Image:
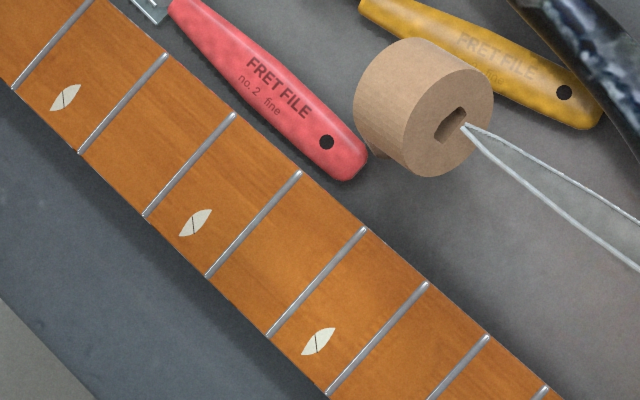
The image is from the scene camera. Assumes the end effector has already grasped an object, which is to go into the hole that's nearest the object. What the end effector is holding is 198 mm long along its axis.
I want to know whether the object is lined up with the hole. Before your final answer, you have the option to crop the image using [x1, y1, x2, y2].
[400, 20, 580, 200]
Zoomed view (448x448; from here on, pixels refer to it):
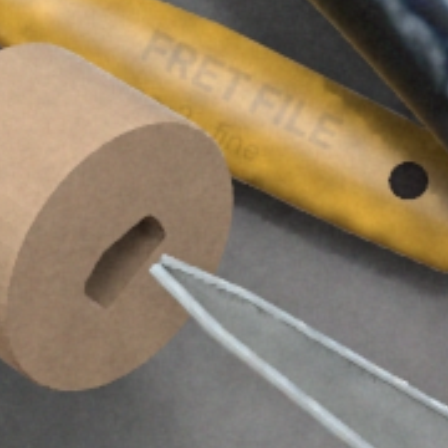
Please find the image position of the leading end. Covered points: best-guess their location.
[157, 264]
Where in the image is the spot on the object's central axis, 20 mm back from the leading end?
[291, 355]
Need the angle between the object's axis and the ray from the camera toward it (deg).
57.5
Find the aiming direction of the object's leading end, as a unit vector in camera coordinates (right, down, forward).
[-0.61, -0.52, 0.59]
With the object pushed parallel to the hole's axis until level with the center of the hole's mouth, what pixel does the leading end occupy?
[105, 230]
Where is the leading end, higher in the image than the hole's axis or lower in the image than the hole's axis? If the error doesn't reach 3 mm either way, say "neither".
neither
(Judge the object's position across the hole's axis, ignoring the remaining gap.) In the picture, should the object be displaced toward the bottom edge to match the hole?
Yes
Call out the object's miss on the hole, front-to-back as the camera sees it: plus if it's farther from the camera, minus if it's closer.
-5.5 mm
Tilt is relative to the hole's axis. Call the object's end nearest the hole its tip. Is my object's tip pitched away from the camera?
No.
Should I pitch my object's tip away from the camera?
Yes.
